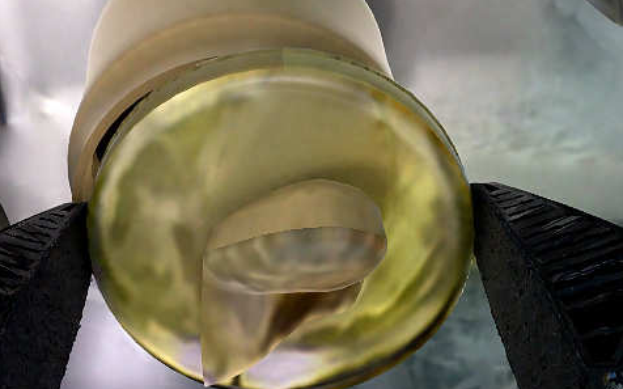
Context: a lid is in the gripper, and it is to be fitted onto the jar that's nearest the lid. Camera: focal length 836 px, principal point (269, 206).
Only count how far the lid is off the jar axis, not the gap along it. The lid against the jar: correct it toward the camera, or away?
toward the camera
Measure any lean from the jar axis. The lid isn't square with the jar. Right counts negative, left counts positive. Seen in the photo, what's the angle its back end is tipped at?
3°
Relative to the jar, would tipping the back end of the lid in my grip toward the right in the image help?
Yes
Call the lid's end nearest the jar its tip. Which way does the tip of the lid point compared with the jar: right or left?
Right
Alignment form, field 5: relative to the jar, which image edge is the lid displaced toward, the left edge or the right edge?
Right edge
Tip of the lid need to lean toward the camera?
Yes
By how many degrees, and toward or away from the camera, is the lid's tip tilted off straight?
4 degrees, away from the camera.
